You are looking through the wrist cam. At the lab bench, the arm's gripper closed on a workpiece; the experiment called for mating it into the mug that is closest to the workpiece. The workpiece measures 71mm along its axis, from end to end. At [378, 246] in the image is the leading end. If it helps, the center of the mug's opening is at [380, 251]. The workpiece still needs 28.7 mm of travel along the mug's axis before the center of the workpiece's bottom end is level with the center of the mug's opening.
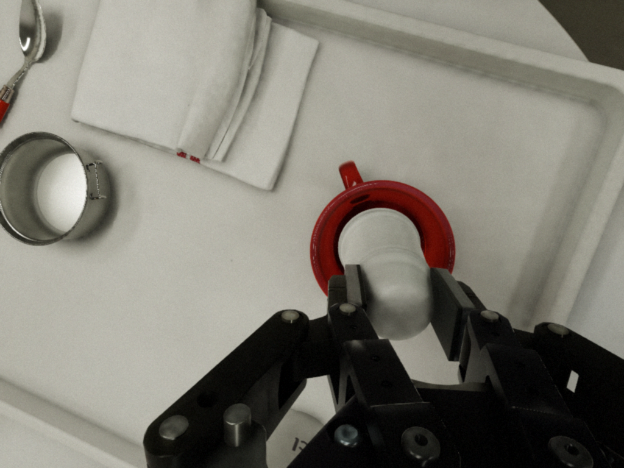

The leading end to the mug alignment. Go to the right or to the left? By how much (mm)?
right, 1.7 mm

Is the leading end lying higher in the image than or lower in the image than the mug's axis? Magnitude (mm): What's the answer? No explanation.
higher, 4.6 mm

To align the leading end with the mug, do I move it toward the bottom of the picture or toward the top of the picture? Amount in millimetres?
down, 4.6 mm

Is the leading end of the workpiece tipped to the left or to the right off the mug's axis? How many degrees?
left, 7°

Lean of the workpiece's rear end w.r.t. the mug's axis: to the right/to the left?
right

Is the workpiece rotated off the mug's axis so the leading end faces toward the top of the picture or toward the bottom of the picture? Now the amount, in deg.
up, 19°

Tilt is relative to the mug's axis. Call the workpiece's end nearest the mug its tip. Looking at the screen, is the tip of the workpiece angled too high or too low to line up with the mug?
Too high
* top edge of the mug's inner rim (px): [381, 186]
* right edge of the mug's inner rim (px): [448, 252]
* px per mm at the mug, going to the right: 1.6
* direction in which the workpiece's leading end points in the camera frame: [0.04, -0.34, 0.94]
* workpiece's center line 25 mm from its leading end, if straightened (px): [379, 248]
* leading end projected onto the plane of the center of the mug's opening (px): [378, 244]
